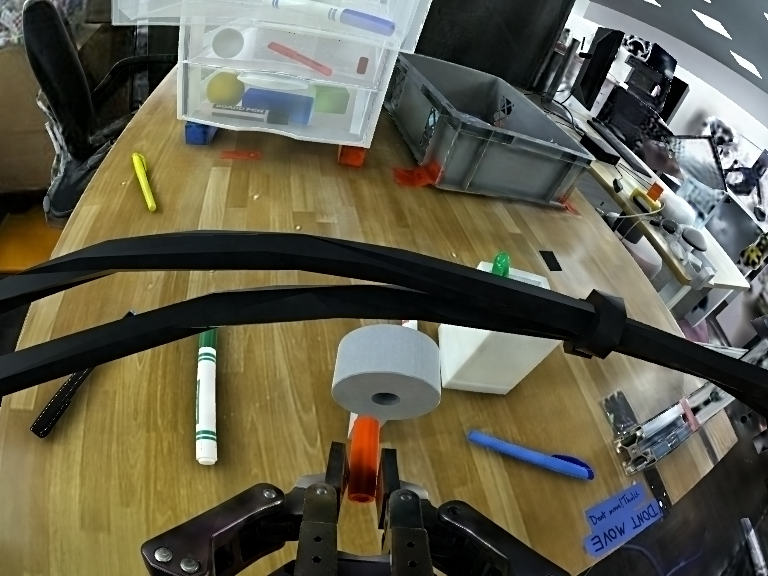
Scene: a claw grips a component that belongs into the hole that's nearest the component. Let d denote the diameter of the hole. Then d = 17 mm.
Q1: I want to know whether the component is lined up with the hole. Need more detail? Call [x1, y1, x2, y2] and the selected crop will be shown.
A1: [290, 340, 480, 530]
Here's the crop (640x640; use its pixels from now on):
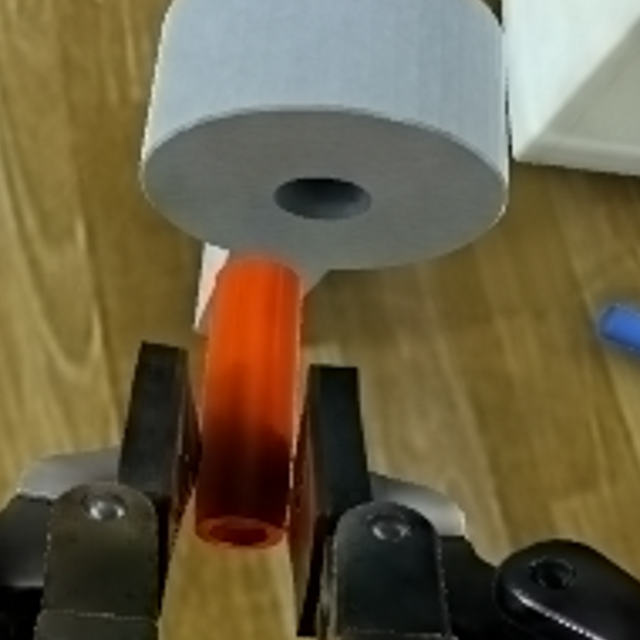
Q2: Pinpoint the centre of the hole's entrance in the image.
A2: (322, 199)
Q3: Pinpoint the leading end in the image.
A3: (258, 282)
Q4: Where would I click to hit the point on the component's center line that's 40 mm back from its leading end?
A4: (241, 498)
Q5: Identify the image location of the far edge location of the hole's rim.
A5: (320, 220)
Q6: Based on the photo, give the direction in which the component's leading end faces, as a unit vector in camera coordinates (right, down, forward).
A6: [0.03, -0.57, 0.82]
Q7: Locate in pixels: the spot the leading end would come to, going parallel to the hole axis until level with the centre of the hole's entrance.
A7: (266, 196)
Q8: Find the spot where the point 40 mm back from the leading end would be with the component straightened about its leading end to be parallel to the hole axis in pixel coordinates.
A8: (235, 514)
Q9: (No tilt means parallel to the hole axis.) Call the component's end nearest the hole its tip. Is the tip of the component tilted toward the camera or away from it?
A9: away
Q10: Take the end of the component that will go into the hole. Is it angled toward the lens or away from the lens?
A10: Away from the lens
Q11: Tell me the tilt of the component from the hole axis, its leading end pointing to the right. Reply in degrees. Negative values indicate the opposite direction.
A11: -1
